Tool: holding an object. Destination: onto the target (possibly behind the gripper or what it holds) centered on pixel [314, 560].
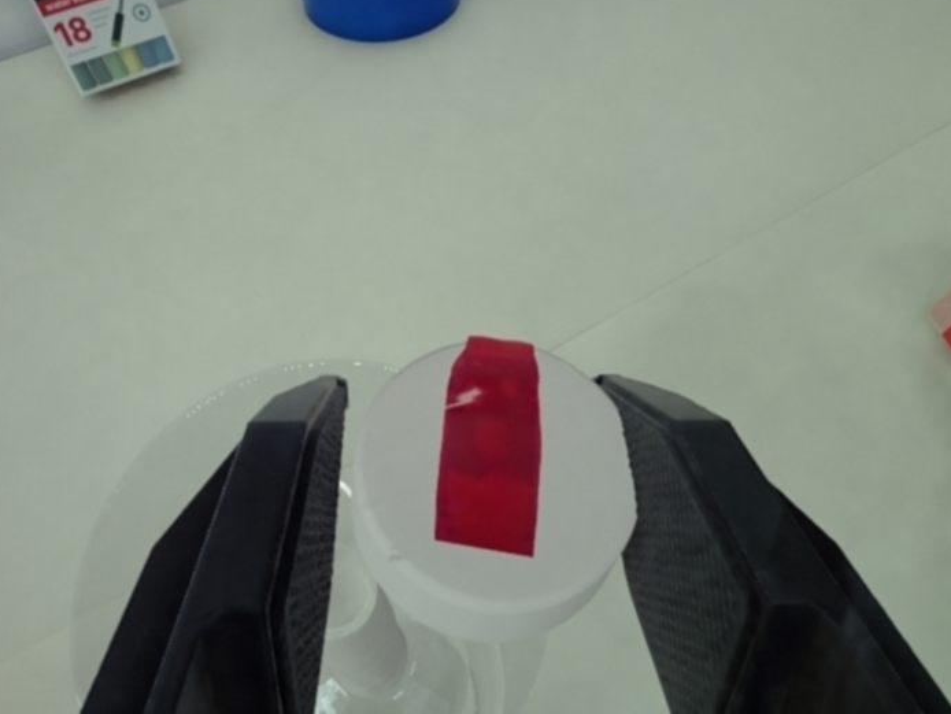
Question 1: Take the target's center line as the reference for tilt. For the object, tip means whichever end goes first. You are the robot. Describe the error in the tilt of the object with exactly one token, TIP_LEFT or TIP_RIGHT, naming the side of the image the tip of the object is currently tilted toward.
TIP_LEFT
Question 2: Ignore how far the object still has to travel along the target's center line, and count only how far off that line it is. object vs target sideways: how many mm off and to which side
26.7 mm, right
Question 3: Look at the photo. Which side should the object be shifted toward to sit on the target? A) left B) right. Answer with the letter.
A
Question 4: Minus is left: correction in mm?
-26.7 mm
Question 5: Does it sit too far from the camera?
Yes.
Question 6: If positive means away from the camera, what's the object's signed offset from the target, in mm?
+2.7 mm
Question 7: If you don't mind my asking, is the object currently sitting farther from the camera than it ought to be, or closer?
farther
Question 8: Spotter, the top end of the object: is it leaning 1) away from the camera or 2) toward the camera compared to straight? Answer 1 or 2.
2
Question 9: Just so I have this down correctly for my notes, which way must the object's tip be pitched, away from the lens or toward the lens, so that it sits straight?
Toward
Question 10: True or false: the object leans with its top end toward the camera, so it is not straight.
True
